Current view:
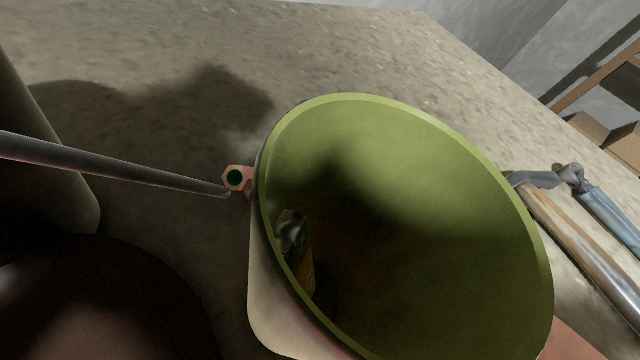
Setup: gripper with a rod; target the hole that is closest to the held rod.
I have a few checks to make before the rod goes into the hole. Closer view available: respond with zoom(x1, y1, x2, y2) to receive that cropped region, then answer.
zoom(160, 150, 260, 250)
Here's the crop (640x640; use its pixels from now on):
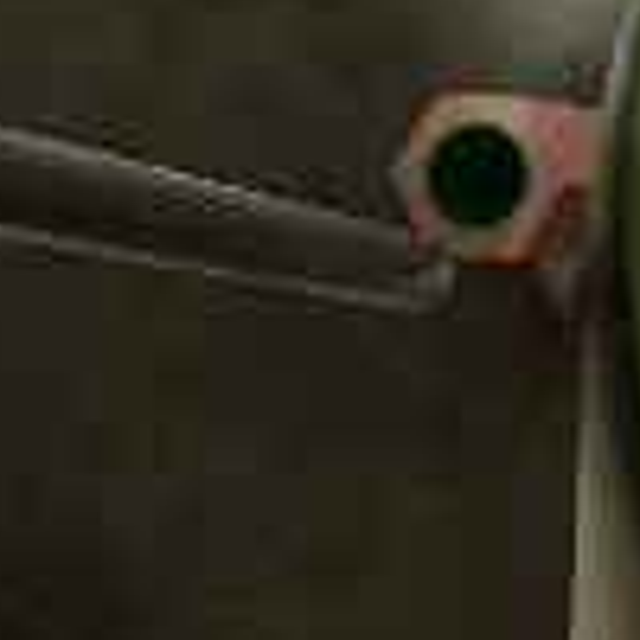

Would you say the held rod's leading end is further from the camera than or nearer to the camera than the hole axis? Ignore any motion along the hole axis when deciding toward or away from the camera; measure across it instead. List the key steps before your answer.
Leading end at (428, 275), hole at (477, 176)
Gap along the axis ≈ 1.9 mm
Pushed straight in, it lands at (439, 274)
Its miss has a component of 36.5 px further from the camera
Scale that way ≈ 10.87 px/mm
Offset = 36.5 / 10.87 = 3.4 mm
Answer: Further

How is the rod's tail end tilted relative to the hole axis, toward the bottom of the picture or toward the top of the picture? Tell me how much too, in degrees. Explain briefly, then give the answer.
Leading end at (428, 275)
30 mm back along its center line: (160, 217)
If it were straight, that would be at (204, 287)
The difference has a component of 70.4 px toward the top of the picture
At about 14.79 px/mm, that's 70.4 / 14.79 = 4.8 mm
Its tail end leans asin(4.8 / 30) = 9° that way, so its leading end points toward the bottom of the picture
Answer: 9 degrees up

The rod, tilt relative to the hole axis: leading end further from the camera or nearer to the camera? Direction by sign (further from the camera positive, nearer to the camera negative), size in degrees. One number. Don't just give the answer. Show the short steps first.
Leading end at (428, 275)
30 mm back along its center line: (160, 217)
If it were straight, that would be at (204, 287)
The difference has a component of 50.6 px further from the camera
At about 13.57 px/mm, that's 50.6 / 13.57 = 3.7 mm
Its tail end leans asin(3.7 / 30) = 7° that way, so its leading end points nearer to the camera
Answer: -7

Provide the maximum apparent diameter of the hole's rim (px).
103

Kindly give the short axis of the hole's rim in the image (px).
96

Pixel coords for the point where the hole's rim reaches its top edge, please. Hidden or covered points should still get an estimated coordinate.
(477, 124)

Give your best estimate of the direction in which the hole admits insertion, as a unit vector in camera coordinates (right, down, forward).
[0.14, 0.02, 0.99]

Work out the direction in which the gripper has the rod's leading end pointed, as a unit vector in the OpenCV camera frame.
[0.26, 0.18, 0.95]

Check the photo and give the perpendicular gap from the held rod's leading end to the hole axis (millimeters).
9.2
